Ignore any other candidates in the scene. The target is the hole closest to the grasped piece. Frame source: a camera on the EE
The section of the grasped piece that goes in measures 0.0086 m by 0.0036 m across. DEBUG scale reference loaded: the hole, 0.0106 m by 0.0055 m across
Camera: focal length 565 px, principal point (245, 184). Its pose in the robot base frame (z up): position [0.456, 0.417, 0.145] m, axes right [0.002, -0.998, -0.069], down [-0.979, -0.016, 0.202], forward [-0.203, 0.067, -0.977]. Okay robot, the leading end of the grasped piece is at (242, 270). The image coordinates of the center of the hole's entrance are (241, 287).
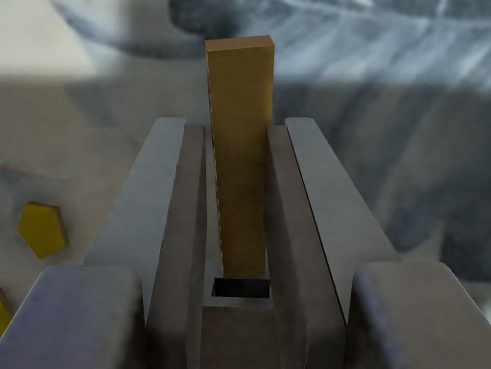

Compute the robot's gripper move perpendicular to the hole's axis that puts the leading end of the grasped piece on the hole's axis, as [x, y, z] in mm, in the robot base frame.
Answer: [-1.2, 0.0, 4.2]
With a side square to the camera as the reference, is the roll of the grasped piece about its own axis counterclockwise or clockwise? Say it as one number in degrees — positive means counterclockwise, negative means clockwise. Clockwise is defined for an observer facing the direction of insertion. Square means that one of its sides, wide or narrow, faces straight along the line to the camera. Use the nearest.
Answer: 9
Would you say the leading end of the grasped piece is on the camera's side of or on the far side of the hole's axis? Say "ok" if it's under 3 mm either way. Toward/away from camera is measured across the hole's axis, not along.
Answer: far side
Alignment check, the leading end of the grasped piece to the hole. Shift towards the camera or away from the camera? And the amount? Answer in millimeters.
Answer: towards, 4 mm
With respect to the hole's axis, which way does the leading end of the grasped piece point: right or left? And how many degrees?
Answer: 0 degrees
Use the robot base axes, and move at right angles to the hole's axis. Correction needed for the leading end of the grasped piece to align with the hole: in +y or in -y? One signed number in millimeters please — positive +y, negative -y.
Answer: 0
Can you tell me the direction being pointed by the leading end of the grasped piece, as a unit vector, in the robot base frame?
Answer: [-0.89, 0.02, -0.45]
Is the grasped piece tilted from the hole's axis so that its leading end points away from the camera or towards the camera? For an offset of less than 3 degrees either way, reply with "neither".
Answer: away
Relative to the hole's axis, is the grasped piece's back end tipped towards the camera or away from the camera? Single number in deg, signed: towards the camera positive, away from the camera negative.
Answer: 11
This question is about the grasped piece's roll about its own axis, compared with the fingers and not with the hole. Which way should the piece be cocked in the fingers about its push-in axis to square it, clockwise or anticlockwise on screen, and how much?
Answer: clockwise, 8°
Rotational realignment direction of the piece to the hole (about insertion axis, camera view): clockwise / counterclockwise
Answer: clockwise
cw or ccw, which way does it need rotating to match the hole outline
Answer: cw
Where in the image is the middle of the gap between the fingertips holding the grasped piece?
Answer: (235, 175)
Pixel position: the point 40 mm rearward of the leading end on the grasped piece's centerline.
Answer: (240, 82)
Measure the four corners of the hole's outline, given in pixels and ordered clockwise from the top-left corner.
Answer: (214, 277), (270, 279), (269, 298), (210, 296)
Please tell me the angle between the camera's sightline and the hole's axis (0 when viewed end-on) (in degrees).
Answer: 52 degrees
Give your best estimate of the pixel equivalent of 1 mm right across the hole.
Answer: 5.4
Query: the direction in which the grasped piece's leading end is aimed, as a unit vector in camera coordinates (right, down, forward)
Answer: [0.01, 0.78, 0.62]
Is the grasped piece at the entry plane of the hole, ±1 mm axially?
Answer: yes
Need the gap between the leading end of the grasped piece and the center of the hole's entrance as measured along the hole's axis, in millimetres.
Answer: 1 mm
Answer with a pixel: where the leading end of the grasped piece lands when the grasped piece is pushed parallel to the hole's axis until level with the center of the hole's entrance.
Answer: (242, 273)
